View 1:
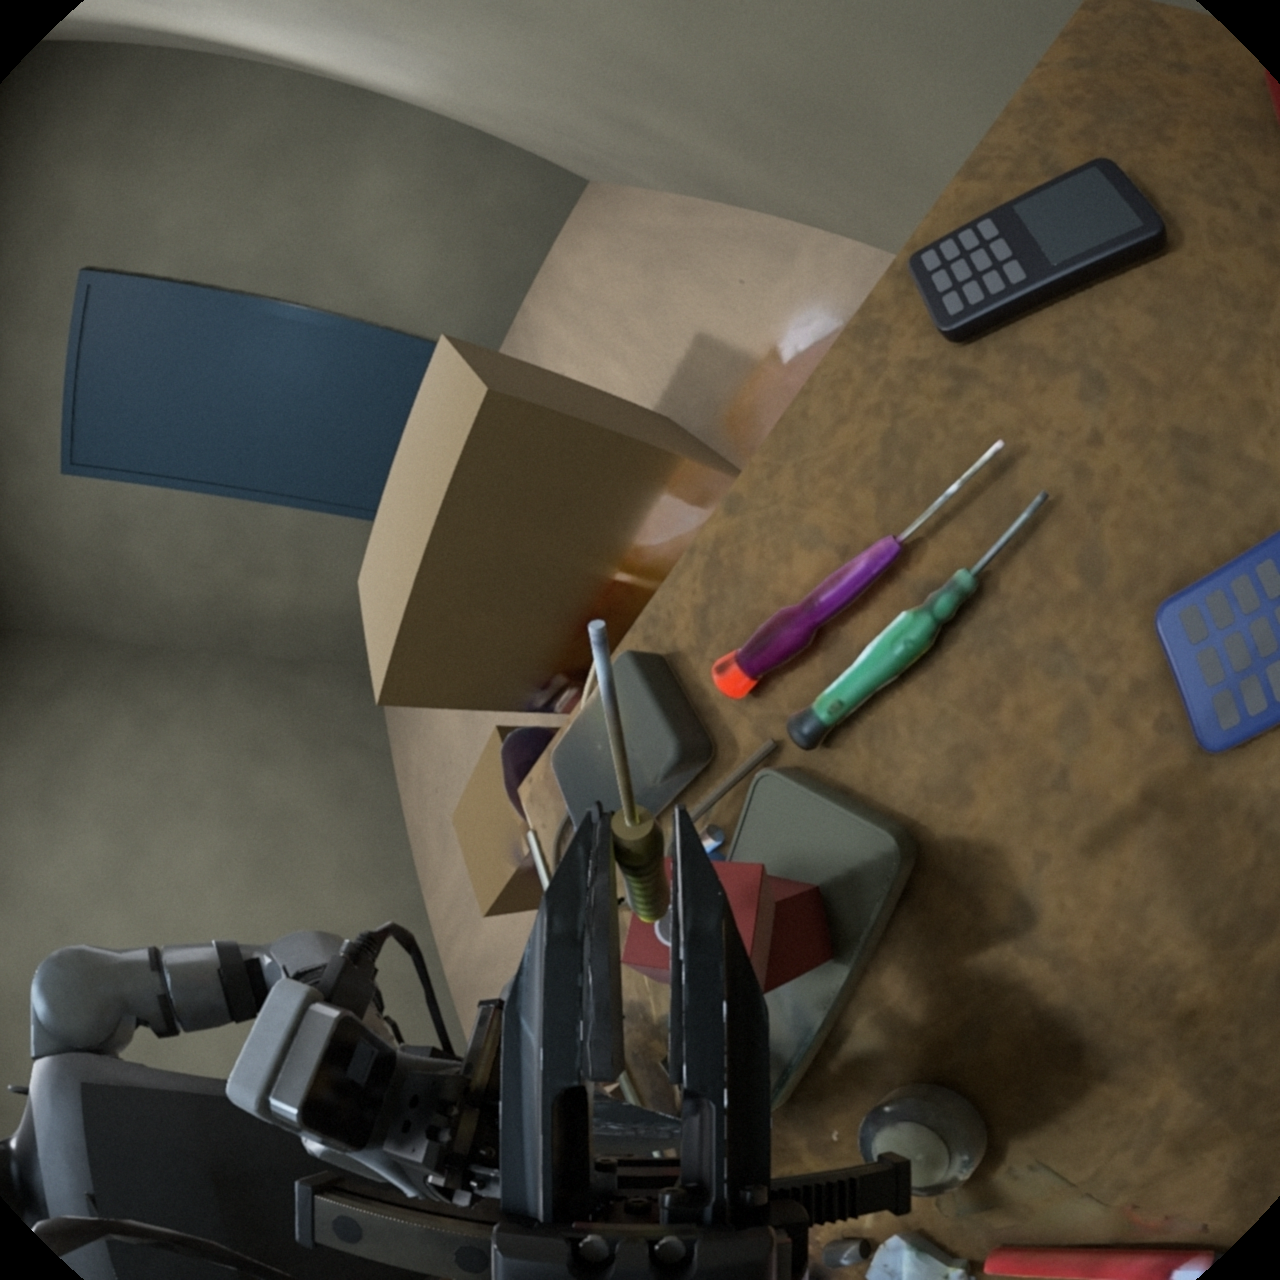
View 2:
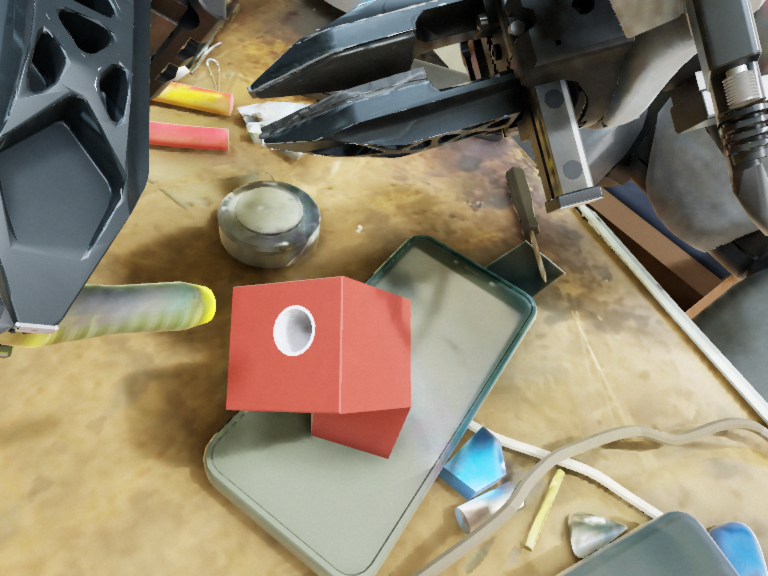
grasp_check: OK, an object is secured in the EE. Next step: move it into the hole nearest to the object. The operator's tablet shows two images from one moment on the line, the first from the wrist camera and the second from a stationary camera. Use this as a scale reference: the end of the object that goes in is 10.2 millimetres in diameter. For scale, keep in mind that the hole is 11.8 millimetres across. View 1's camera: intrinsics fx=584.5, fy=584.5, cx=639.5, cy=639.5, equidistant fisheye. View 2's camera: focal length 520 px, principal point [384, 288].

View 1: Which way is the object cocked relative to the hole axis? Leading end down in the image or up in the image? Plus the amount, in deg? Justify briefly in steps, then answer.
Leading end at [652, 907]
50 mm back along its center line: [625, 793]
If it were straight, that would be at [576, 831]
The difference has a component of 35.8 px up in the image
At about 5.11 px/mm, that's 35.8 / 5.11 = 7.0 mm
Its rear end leans asin(7.0 / 50) = 8° that way, so its leading end points down in the image
So: Down, 8°
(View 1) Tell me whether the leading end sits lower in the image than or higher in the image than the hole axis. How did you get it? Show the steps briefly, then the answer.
Leading end at [652, 907], hole at [677, 924]
Gap along the axis ≈ 31.5 mm
Pushed straight in, it lands at [680, 934]
Its miss has a component of 10.0 px down in the image
Scale that way ≈ 3.19 px/mm
Offset = 10.0 / 3.19 = 3.1 mm
So: Lower
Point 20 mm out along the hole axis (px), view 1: [660, 907]
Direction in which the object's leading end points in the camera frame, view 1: [0.11, 0.77, 0.63]
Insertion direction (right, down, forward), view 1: [0.28, 0.65, 0.71]
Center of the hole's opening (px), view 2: [293, 330]
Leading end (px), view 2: [204, 304]
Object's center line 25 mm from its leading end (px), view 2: [87, 311]
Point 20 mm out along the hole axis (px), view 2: [243, 322]
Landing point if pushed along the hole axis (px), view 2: [290, 320]
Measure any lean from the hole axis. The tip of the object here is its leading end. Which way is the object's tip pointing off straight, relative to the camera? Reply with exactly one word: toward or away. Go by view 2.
toward
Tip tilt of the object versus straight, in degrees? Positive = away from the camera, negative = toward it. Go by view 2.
-6°
